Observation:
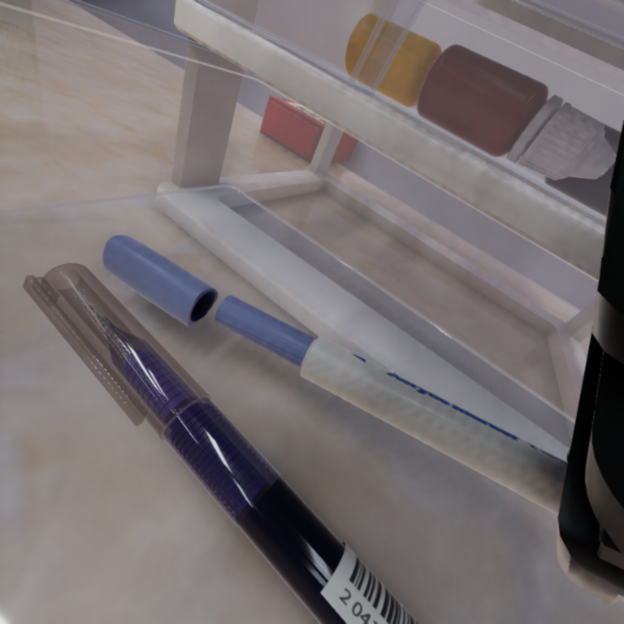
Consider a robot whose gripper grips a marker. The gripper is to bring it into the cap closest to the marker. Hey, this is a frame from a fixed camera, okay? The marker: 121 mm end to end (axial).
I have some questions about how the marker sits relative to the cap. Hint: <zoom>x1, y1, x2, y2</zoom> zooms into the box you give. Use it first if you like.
<zoom>180, 230, 350, 400</zoom>
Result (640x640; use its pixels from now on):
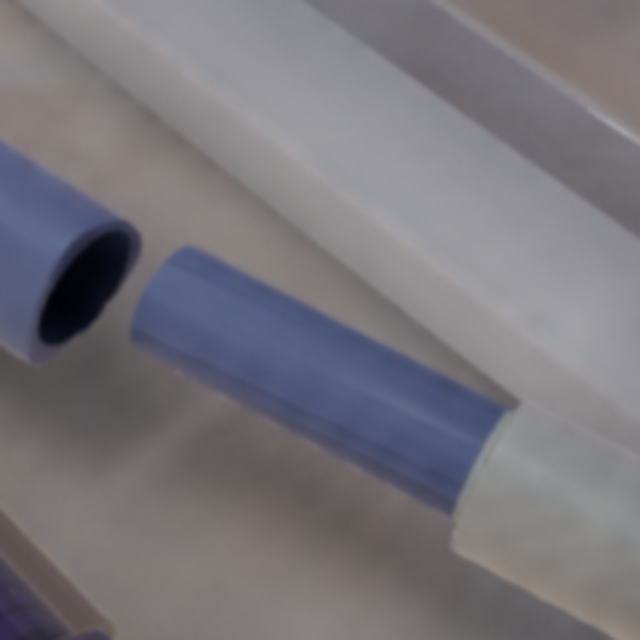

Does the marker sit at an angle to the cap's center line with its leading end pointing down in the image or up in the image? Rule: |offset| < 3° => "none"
Down

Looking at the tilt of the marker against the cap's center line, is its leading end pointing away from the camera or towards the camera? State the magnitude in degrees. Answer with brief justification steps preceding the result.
If it were straight, the marker would be seen about 72° from end-on
It's seen about 68° from end-on
Its back end leans 72 - 68 = 4° towards the camera, so its leading end points away from the camera
Answer: Away, 4°

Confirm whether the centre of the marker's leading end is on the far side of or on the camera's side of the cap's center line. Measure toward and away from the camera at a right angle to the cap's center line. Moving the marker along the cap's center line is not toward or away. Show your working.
Leading end at (167, 299), cap at (86, 287)
Gap along the axis ≈ 4.4 mm
Pushed straight in, it lands at (120, 269)
Its miss has a component of 17.5 px away from the camera
Scale that way ≈ 5.02 px/mm
Offset = 17.5 / 5.02 = 3.5 mm
Answer: Far side
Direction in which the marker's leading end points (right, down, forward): [-0.88, -0.44, 0.15]
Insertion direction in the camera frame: [-0.84, -0.53, 0.09]
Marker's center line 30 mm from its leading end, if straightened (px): (497, 512)
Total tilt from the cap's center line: 6°
